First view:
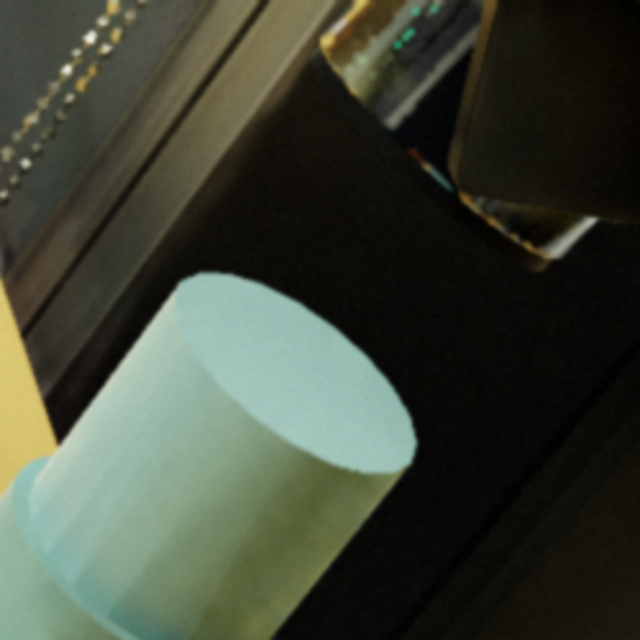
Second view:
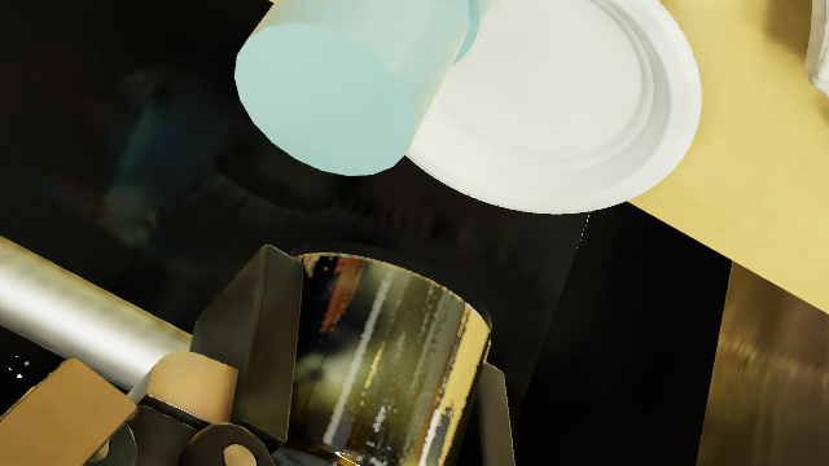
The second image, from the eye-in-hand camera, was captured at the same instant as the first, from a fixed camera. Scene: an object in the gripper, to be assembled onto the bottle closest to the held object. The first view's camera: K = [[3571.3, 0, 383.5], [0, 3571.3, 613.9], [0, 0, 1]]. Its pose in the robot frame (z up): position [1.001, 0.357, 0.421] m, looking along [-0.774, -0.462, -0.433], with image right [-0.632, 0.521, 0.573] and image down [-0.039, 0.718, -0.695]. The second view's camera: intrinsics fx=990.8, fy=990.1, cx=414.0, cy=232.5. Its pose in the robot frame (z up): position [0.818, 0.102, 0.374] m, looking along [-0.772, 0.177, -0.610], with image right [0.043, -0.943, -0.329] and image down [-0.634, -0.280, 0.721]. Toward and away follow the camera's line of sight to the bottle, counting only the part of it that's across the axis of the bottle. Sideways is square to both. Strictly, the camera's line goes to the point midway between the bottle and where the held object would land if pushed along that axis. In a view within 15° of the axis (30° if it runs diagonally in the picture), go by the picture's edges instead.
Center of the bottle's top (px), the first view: (298, 370)
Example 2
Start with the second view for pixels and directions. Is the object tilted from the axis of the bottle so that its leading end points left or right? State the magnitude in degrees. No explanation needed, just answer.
Left, 5°
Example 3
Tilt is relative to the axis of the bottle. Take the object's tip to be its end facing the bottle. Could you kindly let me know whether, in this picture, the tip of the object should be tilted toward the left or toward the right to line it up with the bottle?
The tip should be tilted toward the right.
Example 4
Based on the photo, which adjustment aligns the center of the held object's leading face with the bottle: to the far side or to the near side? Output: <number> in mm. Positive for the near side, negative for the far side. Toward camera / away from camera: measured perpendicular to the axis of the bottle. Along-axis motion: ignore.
15.1
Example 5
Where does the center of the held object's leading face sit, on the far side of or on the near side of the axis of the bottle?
Far side
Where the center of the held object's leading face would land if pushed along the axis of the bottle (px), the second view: (422, 221)
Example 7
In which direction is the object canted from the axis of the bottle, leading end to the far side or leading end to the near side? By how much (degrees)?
Near side, 9°
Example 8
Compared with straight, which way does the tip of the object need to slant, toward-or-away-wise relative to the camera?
Away from the camera
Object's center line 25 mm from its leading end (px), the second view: (338, 434)
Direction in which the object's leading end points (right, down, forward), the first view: [-0.66, 0.70, 0.27]
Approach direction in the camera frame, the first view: [-0.57, 0.70, 0.43]
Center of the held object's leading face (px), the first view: (426, 164)
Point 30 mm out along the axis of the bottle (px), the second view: (243, 236)
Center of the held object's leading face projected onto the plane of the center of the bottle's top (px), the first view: (338, 277)
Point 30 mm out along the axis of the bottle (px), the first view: (456, 165)
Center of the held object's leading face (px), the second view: (388, 297)
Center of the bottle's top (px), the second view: (322, 105)
